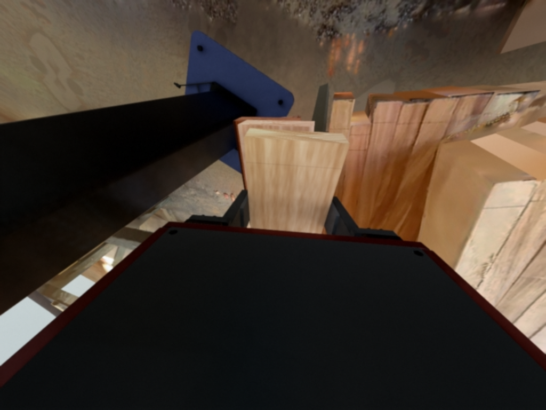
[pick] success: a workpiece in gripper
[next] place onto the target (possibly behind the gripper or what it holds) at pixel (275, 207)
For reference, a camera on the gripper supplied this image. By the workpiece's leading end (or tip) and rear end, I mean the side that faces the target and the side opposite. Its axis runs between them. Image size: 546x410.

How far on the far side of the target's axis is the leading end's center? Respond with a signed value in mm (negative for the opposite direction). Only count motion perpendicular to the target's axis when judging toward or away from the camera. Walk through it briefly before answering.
Leading end at [285, 219], target at [275, 207]
Gap along the axis ≈ 22.0 mm
Pushed straight on, it lands at [290, 208]
Its miss has a component of 5.5 px to the near side
Scale that way ≈ 0.6 px/mm
Offset = 5.5 / 0.6 = 9.2 mm
Answer: -9.2
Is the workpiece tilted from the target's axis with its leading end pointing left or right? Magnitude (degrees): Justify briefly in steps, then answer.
Leading end at [285, 219]
10 mm back along its center line: [285, 225]
If it were straight, that would be at [283, 225]
The difference has a component of 2.1 px right
At about 0.9 px/mm, that's 2.1 / 0.9 = 2.3 mm
Its rear end leans asin(2.3 / 10) = 13° that way, so its leading end points left
Answer: left, 13°
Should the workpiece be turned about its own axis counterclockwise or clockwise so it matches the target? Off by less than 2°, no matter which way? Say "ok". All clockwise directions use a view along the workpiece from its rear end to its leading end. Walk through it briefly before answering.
Across its leading end, its midline runs from [254, 216] to [317, 222]
Matched to the target, that would run from [254, 218] to [318, 220]
So it's rolled about 5° clockwise
Answer: counterclockwise
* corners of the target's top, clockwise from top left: [237, 124], [311, 126], [300, 261], [256, 251]
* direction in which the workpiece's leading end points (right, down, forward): [0.08, -0.64, 0.77]
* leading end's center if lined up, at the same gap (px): [270, 218]
